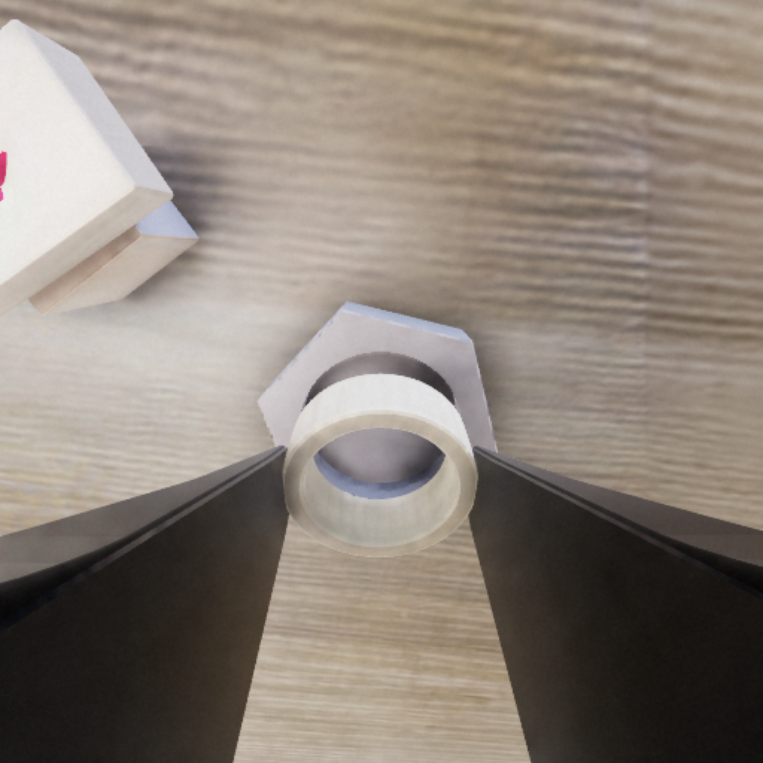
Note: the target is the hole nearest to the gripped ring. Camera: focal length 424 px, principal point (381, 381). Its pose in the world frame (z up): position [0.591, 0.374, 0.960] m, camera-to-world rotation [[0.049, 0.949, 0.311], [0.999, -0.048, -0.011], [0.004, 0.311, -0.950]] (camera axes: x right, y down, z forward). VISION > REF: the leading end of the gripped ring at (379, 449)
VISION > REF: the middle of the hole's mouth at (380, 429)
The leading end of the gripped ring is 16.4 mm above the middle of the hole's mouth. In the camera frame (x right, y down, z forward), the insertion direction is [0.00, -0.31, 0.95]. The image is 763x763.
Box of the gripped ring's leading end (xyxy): [292, 373, 466, 511]
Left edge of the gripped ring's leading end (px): (292, 450)
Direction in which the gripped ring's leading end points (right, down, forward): [-0.01, -0.49, 0.87]
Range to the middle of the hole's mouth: 12.0 cm
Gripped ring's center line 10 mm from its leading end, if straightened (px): (379, 470)
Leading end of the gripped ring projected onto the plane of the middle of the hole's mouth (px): (379, 422)
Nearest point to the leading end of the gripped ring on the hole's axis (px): (380, 457)
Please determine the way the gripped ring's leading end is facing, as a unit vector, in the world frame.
[-0.19, 0.00, -0.98]
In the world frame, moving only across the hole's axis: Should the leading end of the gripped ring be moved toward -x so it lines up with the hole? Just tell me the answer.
No
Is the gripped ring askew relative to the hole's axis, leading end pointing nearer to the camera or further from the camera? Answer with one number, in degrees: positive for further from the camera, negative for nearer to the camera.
-11
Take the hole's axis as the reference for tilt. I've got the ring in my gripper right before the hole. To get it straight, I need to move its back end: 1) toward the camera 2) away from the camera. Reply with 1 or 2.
1
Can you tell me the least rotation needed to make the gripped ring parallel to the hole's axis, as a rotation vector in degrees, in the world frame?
[0, -11, 0]
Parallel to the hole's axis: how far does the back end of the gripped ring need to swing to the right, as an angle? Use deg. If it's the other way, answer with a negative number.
-1
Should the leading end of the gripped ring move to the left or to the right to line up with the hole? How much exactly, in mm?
0.3 mm right
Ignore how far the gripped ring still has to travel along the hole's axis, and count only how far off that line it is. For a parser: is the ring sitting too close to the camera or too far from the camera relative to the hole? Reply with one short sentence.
It is too close to the camera.
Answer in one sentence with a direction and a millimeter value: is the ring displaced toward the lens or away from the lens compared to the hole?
It is displaced 2.3 mm toward the lens.
